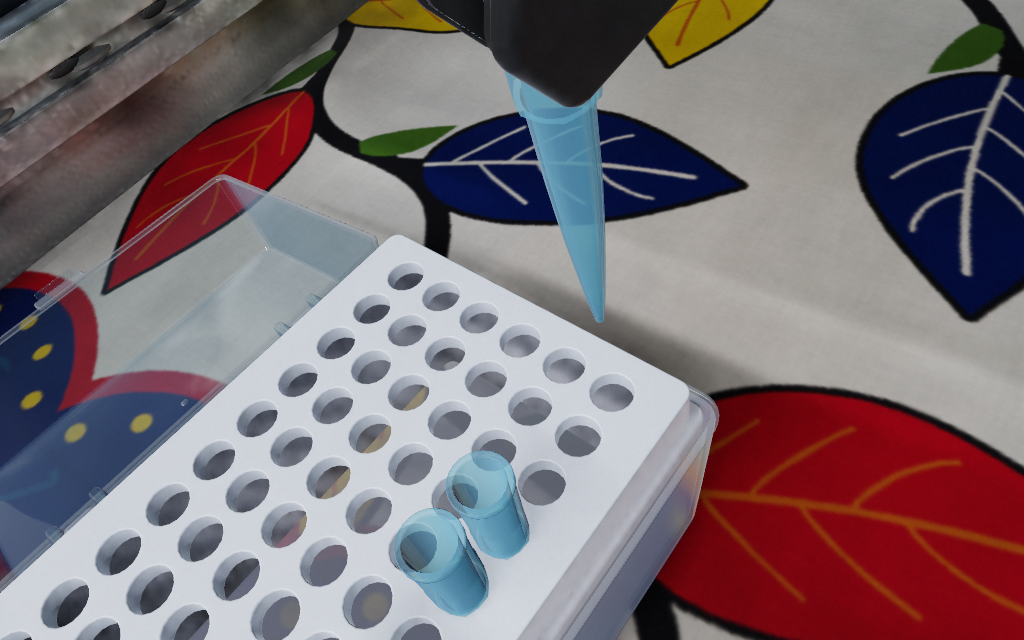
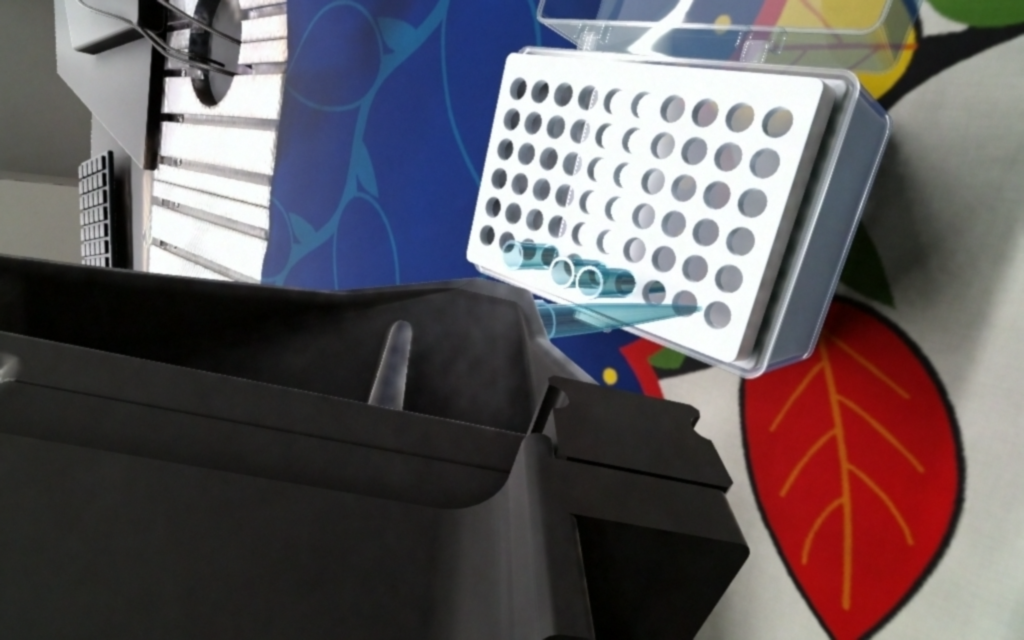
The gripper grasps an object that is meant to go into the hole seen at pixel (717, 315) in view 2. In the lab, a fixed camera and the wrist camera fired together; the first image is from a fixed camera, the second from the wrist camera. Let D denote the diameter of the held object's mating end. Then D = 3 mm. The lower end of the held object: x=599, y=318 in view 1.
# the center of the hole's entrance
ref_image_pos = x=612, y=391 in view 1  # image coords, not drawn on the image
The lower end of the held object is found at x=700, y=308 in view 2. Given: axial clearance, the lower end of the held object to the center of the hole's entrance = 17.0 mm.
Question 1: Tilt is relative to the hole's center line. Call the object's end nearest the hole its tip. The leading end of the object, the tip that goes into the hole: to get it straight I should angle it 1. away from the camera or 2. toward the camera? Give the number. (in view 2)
1
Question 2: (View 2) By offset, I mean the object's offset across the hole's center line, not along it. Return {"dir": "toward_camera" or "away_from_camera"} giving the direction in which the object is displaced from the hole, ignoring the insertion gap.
{"dir": "toward_camera"}
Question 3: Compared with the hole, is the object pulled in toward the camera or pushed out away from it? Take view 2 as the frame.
Pulled in
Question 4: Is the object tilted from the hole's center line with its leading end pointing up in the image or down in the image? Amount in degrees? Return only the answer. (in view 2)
up, 1°
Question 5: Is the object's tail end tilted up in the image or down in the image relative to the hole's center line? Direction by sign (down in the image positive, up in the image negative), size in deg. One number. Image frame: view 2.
1
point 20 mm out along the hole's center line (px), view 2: x=684, y=317
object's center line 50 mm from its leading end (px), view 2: x=549, y=321
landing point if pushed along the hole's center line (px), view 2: x=728, y=307
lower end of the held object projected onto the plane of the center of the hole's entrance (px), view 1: x=604, y=374
